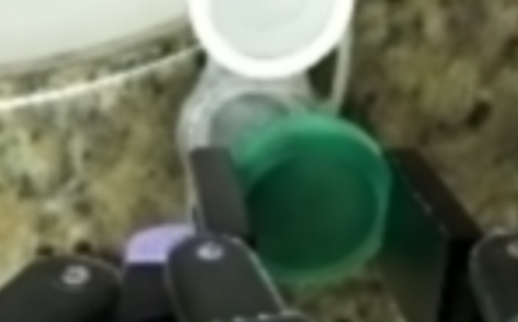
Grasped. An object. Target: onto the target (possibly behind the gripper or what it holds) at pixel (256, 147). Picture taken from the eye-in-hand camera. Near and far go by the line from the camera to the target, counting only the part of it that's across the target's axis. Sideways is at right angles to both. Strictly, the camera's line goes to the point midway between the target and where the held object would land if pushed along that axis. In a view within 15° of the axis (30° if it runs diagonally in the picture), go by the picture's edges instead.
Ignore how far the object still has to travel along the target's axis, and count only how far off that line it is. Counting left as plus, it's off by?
-4.9 mm

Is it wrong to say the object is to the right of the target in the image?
No

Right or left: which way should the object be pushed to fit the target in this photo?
It should be pushed to the left.

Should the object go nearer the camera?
Yes

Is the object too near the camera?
No
